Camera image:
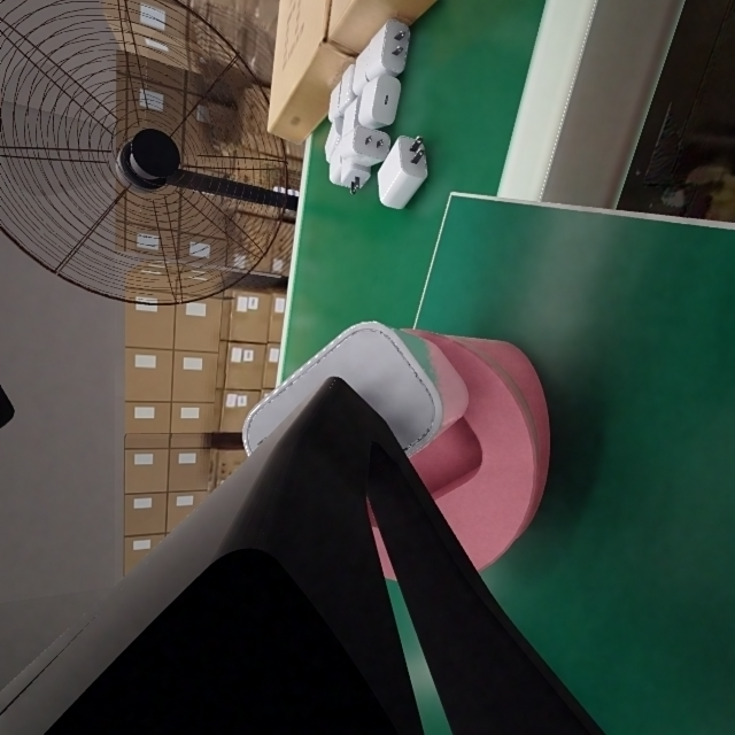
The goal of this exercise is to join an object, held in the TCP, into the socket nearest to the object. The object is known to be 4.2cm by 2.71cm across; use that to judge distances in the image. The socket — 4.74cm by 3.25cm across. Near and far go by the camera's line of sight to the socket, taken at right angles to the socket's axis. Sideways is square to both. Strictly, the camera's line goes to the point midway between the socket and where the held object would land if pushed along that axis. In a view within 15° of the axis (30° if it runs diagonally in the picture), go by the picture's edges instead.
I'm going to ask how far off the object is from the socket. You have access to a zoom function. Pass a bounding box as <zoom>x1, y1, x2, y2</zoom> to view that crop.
<zoom>190, 150, 610, 570</zoom>
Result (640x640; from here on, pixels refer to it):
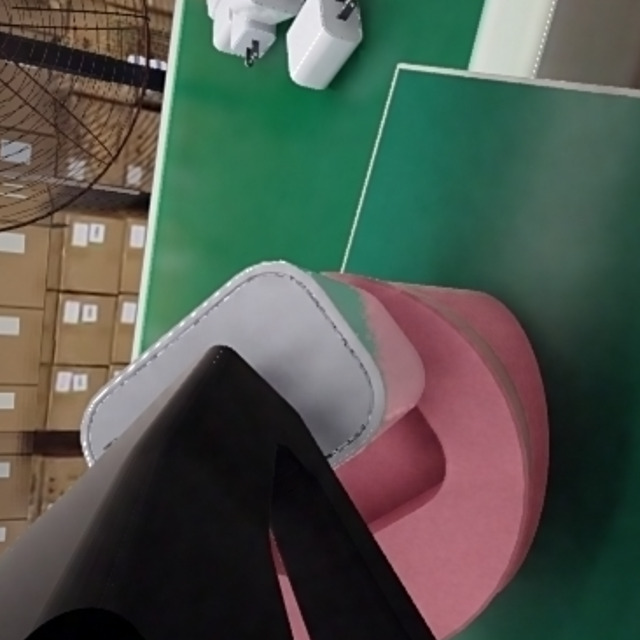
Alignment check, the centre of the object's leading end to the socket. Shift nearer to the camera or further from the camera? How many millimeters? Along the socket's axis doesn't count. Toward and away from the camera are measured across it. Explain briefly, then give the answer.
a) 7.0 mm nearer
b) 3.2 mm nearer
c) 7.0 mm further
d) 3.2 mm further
Leading end at (311, 391), socket at (318, 466)
Gap along the axis ≈ 3.5 mm
Pushed straight in, it lands at (318, 389)
Its miss has a component of 32.5 px nearer to the camera
Scale that way ≈ 4.63 px/mm
Offset = 32.5 / 4.63 = 7.0 mm
Answer: c
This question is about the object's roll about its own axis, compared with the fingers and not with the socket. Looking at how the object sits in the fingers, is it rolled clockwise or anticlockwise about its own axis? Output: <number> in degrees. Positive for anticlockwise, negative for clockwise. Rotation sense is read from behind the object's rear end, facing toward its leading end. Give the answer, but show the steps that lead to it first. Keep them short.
Across its leading end, its midline runs from (273, 335) to (352, 450)
Square in the fingers, that would run from (275, 333) to (349, 452)
So it's rolled about 3° anticlockwise
Answer: +3
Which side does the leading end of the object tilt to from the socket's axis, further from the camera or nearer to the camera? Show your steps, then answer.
If it were straight, the object would be seen about 22° from end-on
It's seen about 17° from end-on
Its rear end leans 22 - 17 = 5° nearer to the camera, so its leading end points further from the camera
Answer: further
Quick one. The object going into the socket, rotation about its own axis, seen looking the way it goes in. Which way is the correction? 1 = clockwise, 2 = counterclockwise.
1
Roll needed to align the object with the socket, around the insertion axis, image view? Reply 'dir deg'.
cw 2
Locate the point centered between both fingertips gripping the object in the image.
(204, 429)
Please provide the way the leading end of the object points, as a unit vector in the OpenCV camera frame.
[0.35, 0.01, 0.94]
